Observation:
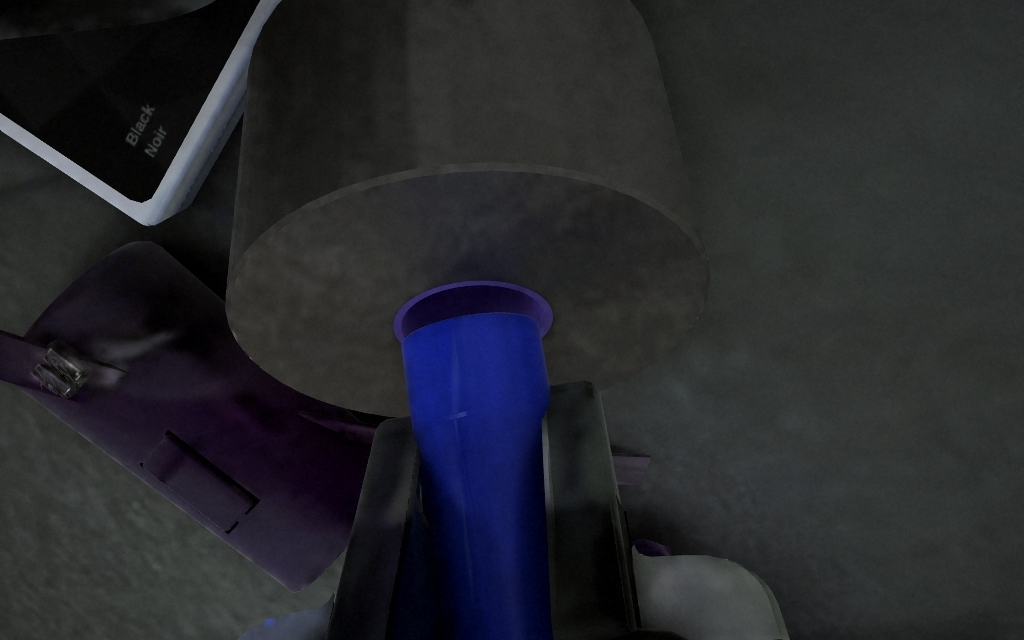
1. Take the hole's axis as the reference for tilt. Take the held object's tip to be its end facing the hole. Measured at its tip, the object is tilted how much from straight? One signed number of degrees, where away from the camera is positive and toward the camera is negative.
-13°

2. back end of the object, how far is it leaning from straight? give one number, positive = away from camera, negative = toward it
+13°

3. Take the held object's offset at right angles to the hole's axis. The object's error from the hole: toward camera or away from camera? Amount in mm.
Toward camera, 9 mm.

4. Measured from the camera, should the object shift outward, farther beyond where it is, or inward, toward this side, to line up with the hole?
Outward

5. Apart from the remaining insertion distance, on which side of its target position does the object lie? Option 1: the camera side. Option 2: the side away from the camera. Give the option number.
1

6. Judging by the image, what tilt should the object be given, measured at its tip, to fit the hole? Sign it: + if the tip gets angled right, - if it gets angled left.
4°

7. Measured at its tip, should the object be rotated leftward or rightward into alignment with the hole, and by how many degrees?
Rightward, 4°
